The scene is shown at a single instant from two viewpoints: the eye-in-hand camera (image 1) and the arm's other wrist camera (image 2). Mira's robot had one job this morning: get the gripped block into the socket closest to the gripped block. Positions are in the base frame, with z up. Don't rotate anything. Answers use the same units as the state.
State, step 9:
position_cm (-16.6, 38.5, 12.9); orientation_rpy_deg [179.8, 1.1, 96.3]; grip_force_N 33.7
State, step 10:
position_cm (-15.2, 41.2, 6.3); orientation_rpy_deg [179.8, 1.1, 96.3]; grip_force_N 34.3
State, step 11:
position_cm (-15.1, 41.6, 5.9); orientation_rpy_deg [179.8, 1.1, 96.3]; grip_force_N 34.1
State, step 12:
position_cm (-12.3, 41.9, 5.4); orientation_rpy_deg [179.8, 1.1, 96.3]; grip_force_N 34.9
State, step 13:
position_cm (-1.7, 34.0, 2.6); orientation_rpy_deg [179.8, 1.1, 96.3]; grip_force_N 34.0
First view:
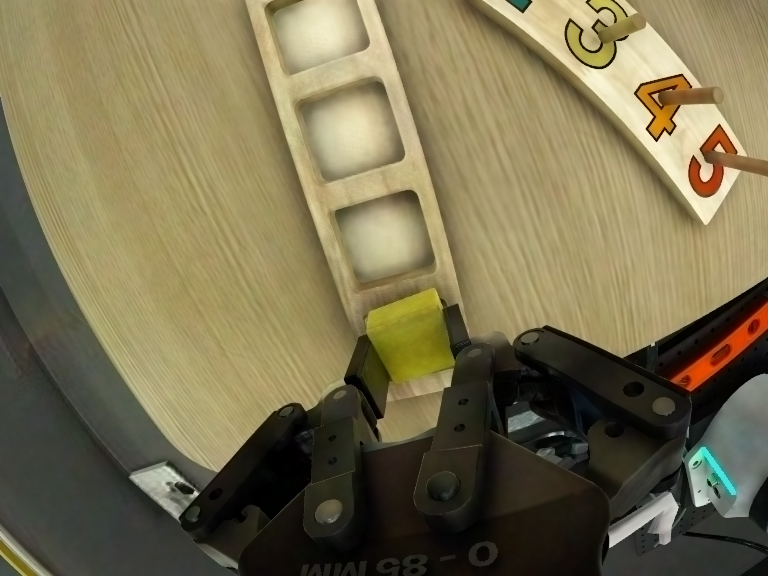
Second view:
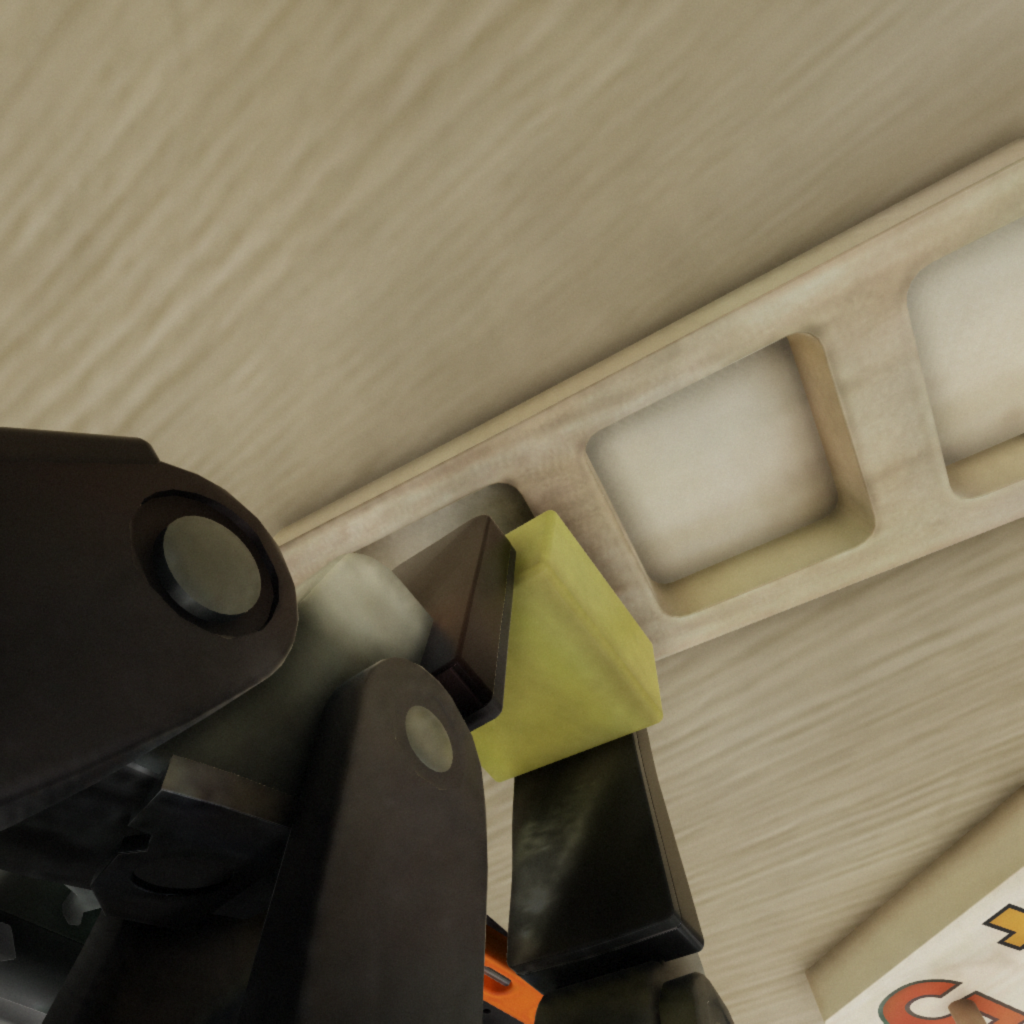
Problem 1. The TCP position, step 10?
(-15.2, 41.2, 6.3)
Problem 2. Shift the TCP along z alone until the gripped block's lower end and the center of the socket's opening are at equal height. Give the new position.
(-1.7, 34.0, 2.0)
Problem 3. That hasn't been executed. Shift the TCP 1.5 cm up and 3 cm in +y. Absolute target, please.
(-1.7, 37.0, 4.1)
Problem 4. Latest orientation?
[179.8, 1.1, 96.3]
